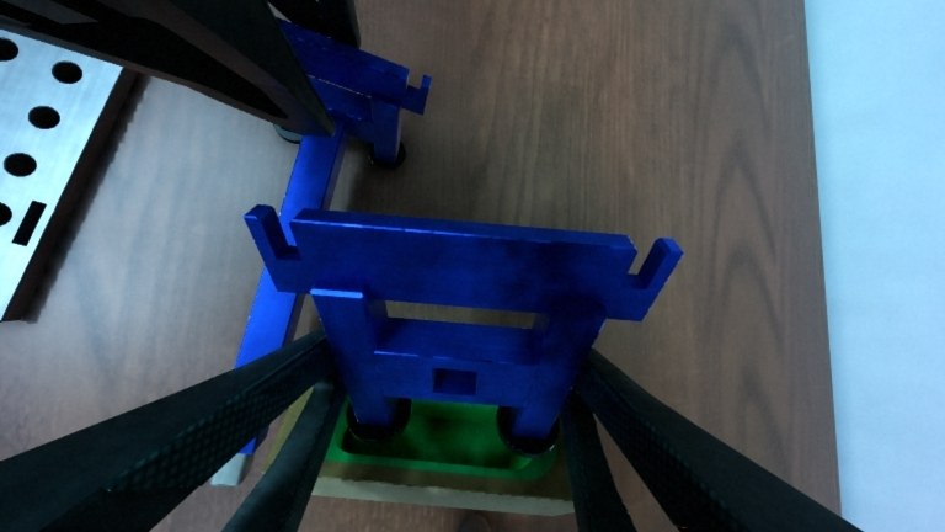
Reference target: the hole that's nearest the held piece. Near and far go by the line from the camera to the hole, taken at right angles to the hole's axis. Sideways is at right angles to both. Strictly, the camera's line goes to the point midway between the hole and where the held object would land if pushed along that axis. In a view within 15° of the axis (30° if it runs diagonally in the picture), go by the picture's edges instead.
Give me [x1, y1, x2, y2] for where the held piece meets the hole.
[230, 132, 630, 532]
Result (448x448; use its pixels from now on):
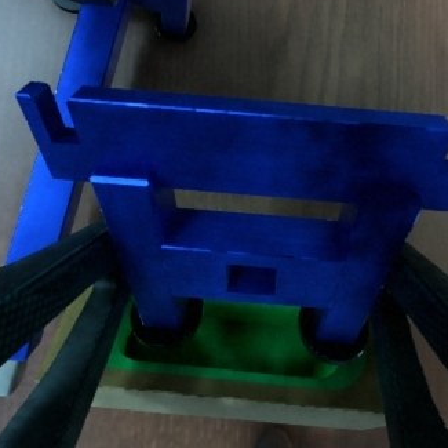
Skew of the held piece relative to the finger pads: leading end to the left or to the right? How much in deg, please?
0 degrees
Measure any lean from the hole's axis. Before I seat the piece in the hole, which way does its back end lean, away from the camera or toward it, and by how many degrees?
Away from the camera, by 6 degrees.
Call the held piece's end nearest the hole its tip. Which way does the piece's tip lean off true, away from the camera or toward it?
Toward
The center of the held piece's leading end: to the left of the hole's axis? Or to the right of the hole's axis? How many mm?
right, 4.5 mm
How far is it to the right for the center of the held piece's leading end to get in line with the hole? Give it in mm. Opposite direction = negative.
-4.5
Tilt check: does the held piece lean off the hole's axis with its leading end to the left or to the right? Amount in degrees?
right, 10 degrees
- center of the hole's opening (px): (233, 325)
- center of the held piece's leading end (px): (250, 320)
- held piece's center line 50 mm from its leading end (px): (256, 218)
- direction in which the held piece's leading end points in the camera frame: [-0.07, 0.77, 0.63]
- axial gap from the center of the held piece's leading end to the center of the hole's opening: 6.8 mm
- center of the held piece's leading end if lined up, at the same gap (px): (235, 319)
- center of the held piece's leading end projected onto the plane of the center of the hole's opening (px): (247, 326)
